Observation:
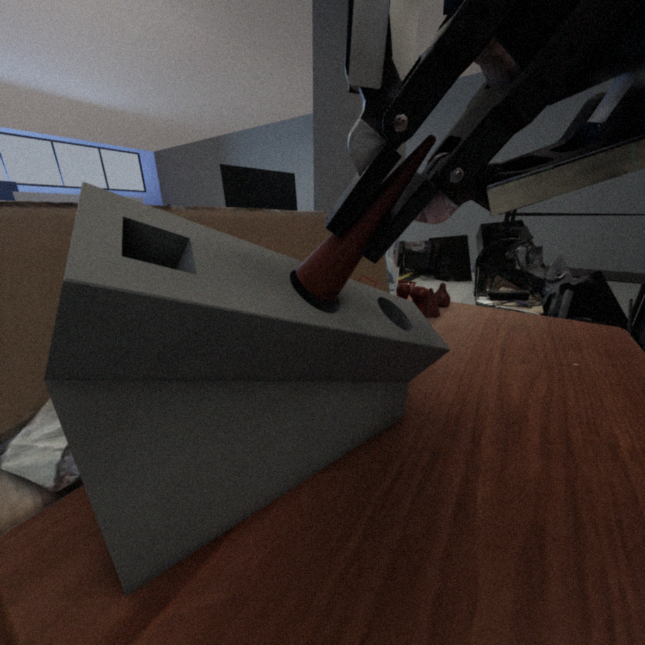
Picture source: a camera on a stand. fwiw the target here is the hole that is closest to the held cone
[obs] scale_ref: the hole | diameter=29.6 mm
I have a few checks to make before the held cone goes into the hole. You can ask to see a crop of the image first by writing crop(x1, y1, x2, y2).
crop(230, 40, 530, 340)
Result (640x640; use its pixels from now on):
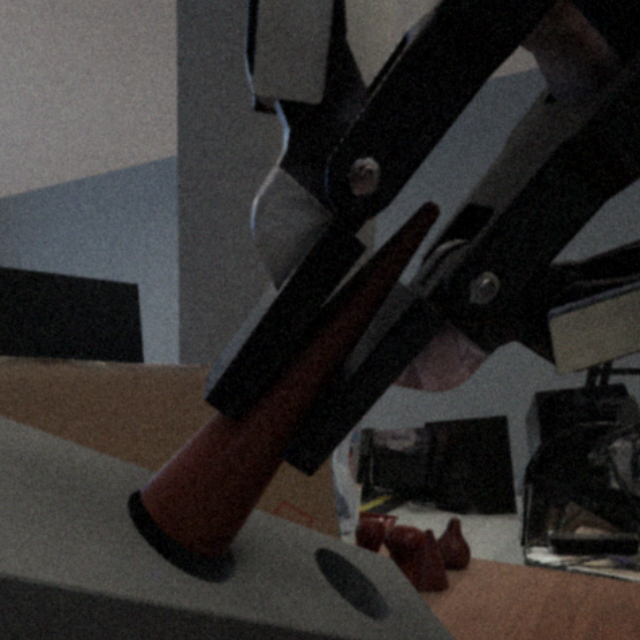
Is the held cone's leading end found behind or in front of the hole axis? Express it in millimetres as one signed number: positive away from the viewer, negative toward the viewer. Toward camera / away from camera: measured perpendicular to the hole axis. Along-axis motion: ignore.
5
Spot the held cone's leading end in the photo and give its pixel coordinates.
[185, 519]
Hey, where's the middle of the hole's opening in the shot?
[183, 534]
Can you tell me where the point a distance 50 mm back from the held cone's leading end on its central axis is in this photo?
[332, 333]
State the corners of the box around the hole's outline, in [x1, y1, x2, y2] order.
[128, 490, 235, 582]
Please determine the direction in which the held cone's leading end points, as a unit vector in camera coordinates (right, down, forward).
[-0.58, 0.65, 0.50]
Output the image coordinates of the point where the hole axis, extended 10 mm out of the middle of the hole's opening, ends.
[209, 502]
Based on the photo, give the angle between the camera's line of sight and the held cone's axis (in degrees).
65°
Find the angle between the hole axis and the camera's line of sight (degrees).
65°
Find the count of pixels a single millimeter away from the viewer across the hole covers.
1.9
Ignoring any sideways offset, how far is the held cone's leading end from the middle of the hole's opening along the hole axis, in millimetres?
1 mm
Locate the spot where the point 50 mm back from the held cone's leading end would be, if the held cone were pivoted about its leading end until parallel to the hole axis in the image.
[331, 332]
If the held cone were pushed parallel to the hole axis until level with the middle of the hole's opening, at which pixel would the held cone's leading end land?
[182, 522]
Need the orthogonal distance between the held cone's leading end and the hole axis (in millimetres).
5 mm
